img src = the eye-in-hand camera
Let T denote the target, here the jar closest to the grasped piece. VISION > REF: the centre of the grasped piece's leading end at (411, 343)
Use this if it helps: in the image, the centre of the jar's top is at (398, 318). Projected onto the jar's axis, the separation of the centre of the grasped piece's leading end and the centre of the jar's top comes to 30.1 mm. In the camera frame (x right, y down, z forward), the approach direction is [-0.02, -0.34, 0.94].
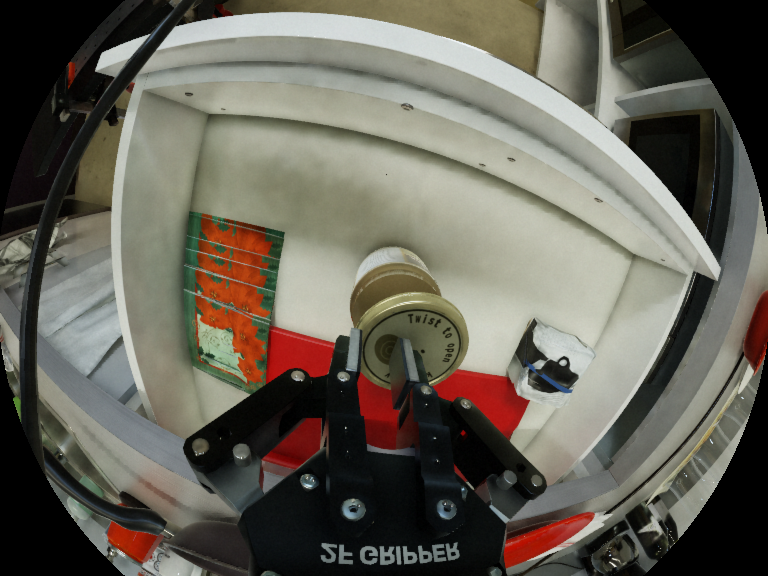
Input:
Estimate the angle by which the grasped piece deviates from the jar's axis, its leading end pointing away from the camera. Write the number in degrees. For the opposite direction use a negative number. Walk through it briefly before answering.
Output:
If it were straight, the grasped piece would be seen about 32° from end-on
It's seen about 39° from end-on
Its tail end leans 39 - 32 = 7° further from the camera, so its leading end points nearer to the camera
Final answer: -7
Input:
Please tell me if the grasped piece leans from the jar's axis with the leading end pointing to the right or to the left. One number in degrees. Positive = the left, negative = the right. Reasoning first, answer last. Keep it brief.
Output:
Leading end at (411, 343)
10 mm back along its center line: (413, 353)
If it were straight, that would be at (412, 352)
The difference has a component of 0.1 px to the right
At about 1.68 px/mm, that's 0.1 / 1.68 = 0.1 mm
Its tail end leans asin(0.1 / 10) = 1° that way, so its leading end points to the left
Final answer: +1
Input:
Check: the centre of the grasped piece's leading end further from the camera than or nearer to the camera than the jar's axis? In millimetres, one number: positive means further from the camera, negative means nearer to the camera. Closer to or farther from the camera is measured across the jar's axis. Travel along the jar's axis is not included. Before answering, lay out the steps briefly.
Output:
Leading end at (411, 343), jar at (398, 318)
Gap along the axis ≈ 30.1 mm
Pushed straight on, it lands at (406, 322)
Its miss has a component of 5.4 px further from the camera
Scale that way ≈ 1.23 px/mm
Offset = 5.4 / 1.23 = 4.4 mm
Final answer: +4.4
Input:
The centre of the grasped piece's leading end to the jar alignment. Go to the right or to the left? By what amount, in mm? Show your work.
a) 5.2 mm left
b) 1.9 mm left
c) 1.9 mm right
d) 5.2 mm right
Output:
Leading end at (411, 343), jar at (398, 318)
Gap along the axis ≈ 30.1 mm
Pushed straight on, it lands at (406, 322)
Its miss has a component of 7.2 px to the right
Scale that way ≈ 1.38 px/mm
Offset = 7.2 / 1.38 = 5.2 mm
Final answer: a
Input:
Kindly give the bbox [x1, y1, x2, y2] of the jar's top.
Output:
[352, 274, 443, 356]
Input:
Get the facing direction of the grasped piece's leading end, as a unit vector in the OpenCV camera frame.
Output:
[-0.05, -0.43, 0.90]
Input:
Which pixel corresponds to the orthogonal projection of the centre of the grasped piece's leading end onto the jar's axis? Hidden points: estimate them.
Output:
(401, 339)
